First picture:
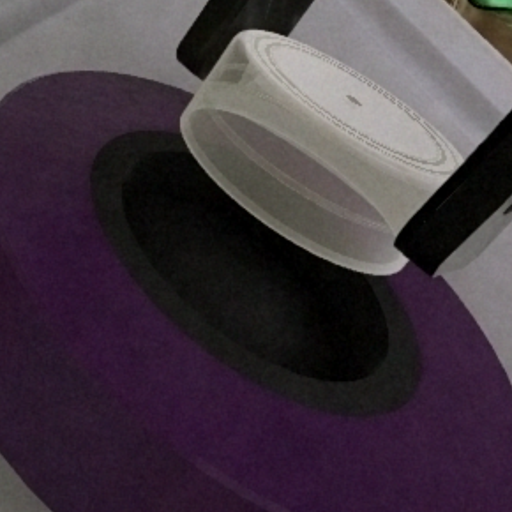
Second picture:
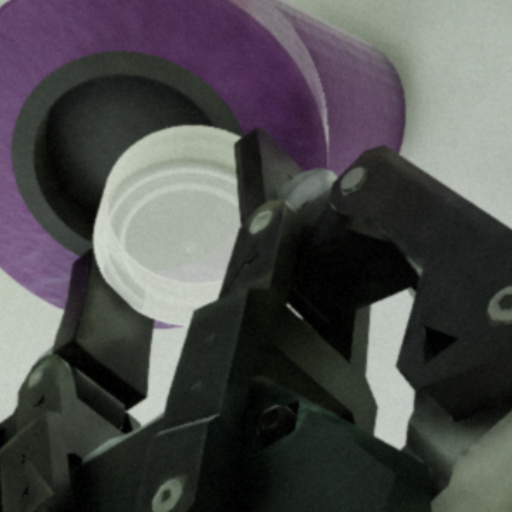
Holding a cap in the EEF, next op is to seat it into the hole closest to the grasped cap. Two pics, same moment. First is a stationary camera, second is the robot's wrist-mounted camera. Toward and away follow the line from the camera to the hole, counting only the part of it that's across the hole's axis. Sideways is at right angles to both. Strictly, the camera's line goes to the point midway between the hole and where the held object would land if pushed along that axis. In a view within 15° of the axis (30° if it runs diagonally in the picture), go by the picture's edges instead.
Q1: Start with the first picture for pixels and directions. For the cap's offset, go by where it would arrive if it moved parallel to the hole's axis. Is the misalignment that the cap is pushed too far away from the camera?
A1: Yes
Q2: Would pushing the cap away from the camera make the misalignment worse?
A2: Yes
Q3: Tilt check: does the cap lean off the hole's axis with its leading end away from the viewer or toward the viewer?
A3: toward
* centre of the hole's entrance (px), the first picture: (254, 252)
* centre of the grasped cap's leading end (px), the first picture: (290, 182)
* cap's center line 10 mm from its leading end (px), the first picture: (324, 138)
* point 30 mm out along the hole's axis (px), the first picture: (371, 110)
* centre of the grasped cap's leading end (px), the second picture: (194, 209)
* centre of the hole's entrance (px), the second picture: (129, 168)
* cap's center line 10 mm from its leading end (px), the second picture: (192, 230)
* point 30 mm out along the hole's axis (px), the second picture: (103, 228)
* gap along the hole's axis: 5.5 mm
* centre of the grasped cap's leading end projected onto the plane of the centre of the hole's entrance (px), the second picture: (197, 199)
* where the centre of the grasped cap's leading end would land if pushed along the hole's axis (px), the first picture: (272, 204)
